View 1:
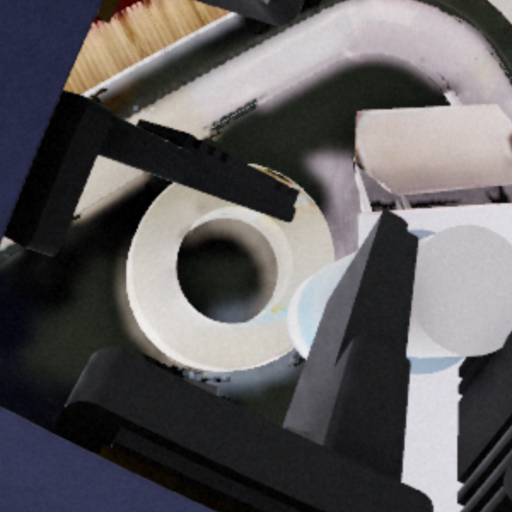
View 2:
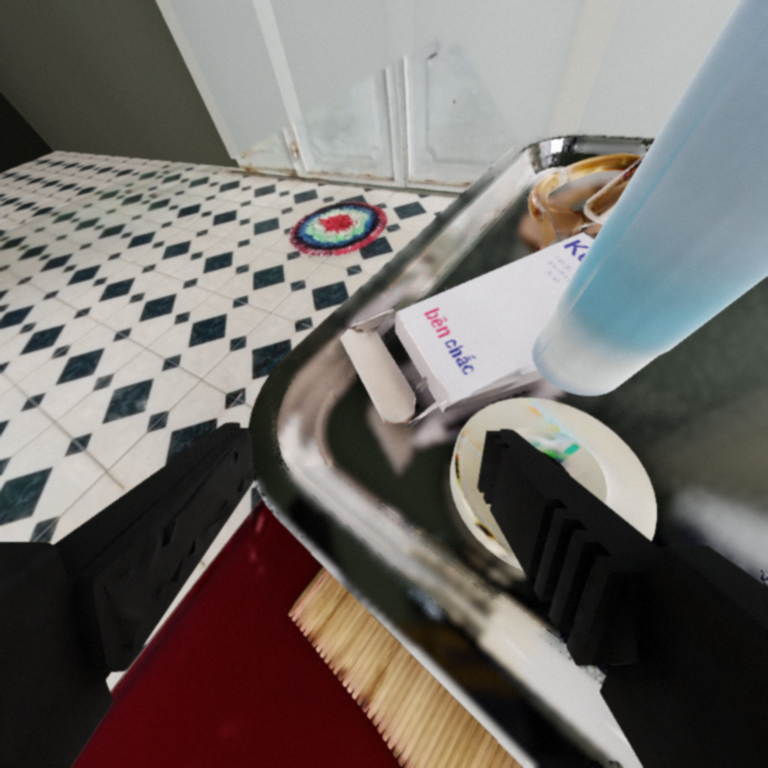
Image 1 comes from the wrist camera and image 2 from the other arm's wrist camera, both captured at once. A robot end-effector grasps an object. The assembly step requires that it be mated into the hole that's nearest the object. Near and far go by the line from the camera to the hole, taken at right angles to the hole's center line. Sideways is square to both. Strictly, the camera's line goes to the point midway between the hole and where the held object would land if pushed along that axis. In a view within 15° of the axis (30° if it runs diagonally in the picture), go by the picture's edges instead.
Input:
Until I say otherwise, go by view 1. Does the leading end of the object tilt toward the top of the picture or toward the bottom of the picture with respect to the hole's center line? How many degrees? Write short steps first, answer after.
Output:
Leading end at (335, 320)
50 mm back along its center line: (397, 306)
If it were straight, that would be at (417, 300)
The difference has a component of 6.5 px toward the bottom of the picture
At about 6.13 px/mm, that's 6.5 / 6.13 = 1.1 mm
Its tail end leans asin(1.1 / 50) = 1° that way, so its leading end points toward the top of the picture
Final answer: up, 1 deg

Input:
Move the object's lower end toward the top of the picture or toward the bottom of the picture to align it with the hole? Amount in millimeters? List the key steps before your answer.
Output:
Leading end at (335, 320), hole at (234, 264)
Gap along the axis ≈ 20.9 mm
Pushed straight in, it lands at (311, 325)
Its miss has a component of 58.9 px toward the bottom of the picture
Scale that way ≈ 4.33 px/mm
Offset = 58.9 / 4.33 = 13.6 mm
Final answer: up, 13.6 mm

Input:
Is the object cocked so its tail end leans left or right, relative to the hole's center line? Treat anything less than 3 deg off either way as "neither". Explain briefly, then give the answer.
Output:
Leading end at (335, 320)
50 mm back along its center line: (397, 306)
If it were straight, that would be at (417, 300)
The difference has a component of 20.1 px left
At about 5.8 px/mm, that's 20.1 / 5.8 = 3.5 mm
Its tail end leans asin(3.5 / 50) = 4° that way, so its leading end points right
Final answer: left
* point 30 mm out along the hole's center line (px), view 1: (259, 246)
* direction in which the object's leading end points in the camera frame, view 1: [-0.27, 0.09, 0.96]
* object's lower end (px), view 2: (577, 358)
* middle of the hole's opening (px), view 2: (546, 472)
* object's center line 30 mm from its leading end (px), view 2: (677, 245)
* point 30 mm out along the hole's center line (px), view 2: (607, 424)
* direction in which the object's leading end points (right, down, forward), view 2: [0.08, 0.50, 0.86]
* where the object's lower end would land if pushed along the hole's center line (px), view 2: (546, 400)

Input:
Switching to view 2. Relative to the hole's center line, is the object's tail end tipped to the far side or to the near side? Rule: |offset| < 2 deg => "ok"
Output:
ok

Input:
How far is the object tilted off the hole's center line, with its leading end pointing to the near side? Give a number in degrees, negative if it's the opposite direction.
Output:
0

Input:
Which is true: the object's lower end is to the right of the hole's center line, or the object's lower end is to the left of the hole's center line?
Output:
left
